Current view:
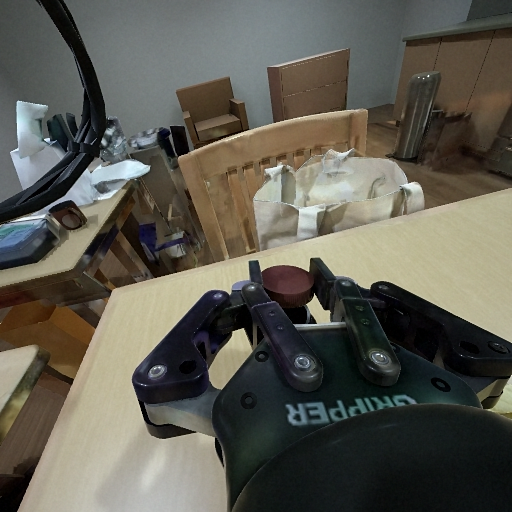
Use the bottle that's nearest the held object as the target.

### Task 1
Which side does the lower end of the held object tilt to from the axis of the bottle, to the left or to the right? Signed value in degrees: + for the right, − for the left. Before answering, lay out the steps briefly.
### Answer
Lower end at x=285, y=290
10 mm back along its center line: x=285, y=278
If it were straight, that would be at x=283, y=281
The difference has a component of 2.5 px to the right
At about 1.41 px/mm, that's 2.5 / 1.41 = 1.8 mm
Its rear end leans asin(1.8 / 10) = 10° that way, so its lower end points to the left
=> -10
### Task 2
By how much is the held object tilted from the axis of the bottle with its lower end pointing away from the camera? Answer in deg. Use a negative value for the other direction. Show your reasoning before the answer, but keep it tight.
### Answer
If it were straight, the held object would be seen about 39° from end-on
It's seen about 56° from end-on
Its rear end leans 56 - 39 = 17° further from the camera, so its lower end points nearer to the camera
=> -17
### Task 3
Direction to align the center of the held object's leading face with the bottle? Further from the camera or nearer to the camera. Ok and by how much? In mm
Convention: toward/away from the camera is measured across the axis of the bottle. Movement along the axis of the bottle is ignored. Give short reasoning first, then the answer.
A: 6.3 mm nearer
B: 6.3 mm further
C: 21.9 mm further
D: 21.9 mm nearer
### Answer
Lower end at x=285, y=290, bottle at x=287, y=314
Gap along the axis ≈ 21.5 mm
Pushed straight on, it lands at x=288, y=307
Its miss has a component of 6.8 px further from the camera
Scale that way ≈ 1.08 px/mm
Offset = 6.8 / 1.08 = 6.3 mm
=> A
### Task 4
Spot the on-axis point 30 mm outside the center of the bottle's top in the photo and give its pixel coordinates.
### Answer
x=283, y=289
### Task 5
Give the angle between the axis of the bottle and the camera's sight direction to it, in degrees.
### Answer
33
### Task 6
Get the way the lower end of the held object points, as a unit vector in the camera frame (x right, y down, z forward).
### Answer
[0.01, 0.90, 0.43]
